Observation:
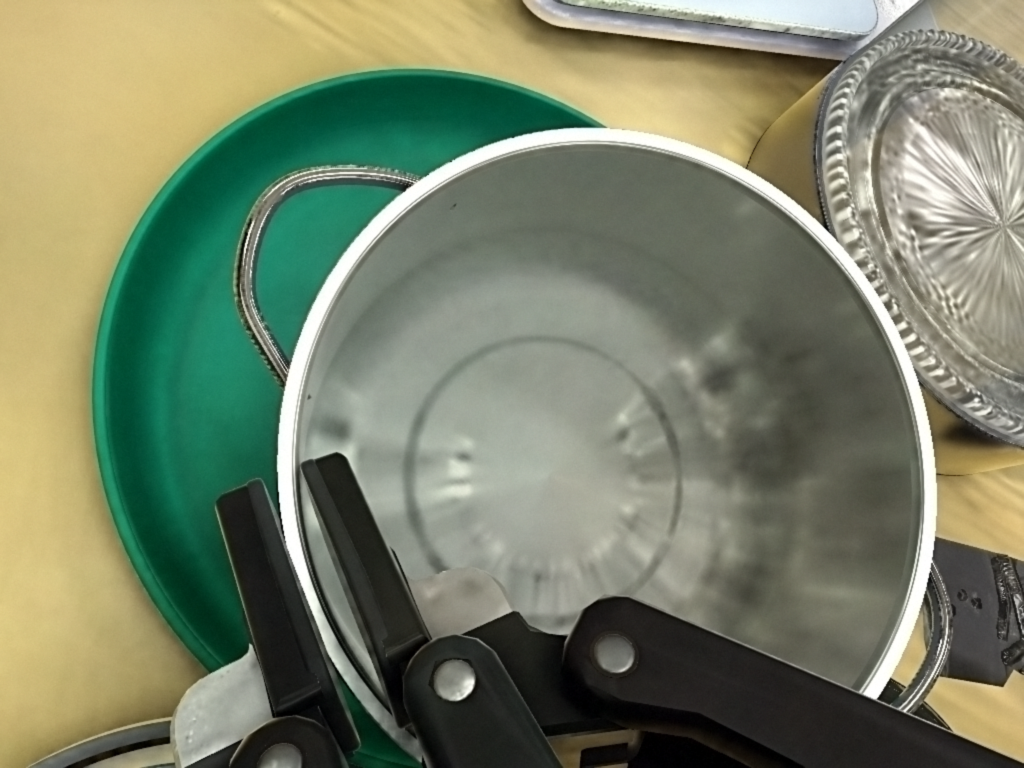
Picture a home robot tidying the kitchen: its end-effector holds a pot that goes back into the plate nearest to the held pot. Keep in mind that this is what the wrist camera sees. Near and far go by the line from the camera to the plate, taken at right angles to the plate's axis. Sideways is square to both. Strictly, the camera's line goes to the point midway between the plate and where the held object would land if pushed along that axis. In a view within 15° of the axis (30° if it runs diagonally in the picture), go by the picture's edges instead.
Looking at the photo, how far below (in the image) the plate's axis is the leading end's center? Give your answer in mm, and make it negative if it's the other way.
25
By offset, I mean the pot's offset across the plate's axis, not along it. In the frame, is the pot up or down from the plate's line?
It's down from the line in the frame.
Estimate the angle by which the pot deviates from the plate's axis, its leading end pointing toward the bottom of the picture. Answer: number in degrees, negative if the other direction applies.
-1
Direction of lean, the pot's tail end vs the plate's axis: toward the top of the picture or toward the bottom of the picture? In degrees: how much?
Down, 1°
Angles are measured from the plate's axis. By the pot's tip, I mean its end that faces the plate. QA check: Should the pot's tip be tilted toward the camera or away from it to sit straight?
The tip should be tilted 9° toward the camera.
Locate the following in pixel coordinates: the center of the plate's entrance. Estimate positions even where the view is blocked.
[503, 381]
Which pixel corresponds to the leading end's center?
[548, 475]
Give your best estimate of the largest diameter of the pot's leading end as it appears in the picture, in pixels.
420 px
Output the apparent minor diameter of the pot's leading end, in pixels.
397 px
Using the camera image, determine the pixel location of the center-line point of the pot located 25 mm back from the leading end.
[583, 466]
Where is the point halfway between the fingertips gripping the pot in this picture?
[295, 508]
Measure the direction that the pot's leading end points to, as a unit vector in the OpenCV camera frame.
[-0.25, 0.19, 0.95]
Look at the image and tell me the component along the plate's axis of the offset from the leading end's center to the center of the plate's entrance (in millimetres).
8 mm
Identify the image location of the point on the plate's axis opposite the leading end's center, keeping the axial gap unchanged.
[514, 372]
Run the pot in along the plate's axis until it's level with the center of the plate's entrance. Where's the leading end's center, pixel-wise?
[535, 481]
